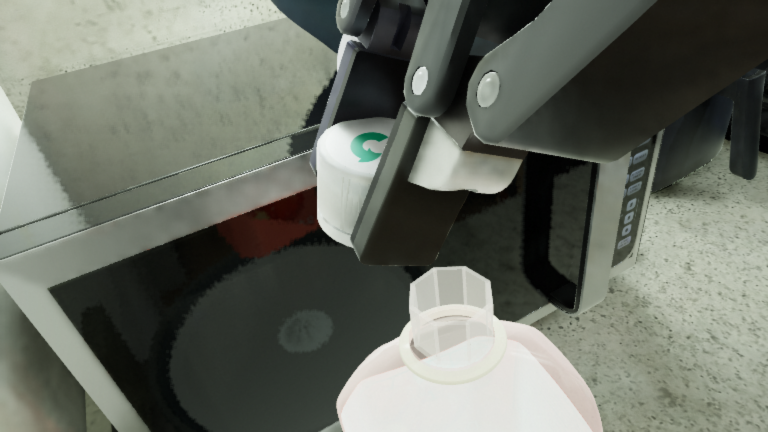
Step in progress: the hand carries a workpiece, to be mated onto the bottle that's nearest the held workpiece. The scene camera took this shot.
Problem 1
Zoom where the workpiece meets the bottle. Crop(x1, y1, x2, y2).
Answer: crop(230, 110, 530, 410)
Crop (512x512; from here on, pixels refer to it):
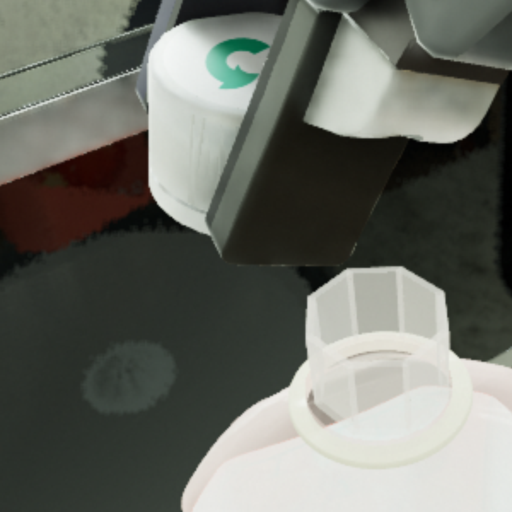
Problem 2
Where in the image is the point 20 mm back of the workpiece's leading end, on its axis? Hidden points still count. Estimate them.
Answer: (254, 73)
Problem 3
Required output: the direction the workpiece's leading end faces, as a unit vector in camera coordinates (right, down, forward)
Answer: [-0.04, 0.77, 0.64]
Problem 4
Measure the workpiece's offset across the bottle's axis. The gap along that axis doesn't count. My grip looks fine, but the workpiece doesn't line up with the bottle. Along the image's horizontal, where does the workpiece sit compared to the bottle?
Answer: To the left of it.
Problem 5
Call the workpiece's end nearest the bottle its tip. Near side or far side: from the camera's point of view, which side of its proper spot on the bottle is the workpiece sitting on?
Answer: Far side
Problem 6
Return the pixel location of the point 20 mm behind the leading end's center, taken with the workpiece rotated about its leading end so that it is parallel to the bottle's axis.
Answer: (232, 69)
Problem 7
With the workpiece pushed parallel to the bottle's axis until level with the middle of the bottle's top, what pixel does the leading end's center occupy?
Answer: (270, 298)
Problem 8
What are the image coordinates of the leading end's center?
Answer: (250, 180)
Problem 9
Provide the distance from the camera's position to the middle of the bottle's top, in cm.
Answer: 14.7 cm
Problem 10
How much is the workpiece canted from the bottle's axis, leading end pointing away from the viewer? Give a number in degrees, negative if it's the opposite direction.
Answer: 4
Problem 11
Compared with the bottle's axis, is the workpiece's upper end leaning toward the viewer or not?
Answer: Yes
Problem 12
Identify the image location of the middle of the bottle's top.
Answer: (375, 314)
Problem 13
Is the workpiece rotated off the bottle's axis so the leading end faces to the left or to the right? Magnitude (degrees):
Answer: Left, 9 degrees
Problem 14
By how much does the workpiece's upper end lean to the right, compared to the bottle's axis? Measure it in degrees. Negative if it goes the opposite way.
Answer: 9
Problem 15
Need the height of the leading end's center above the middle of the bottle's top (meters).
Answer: 0.026 m
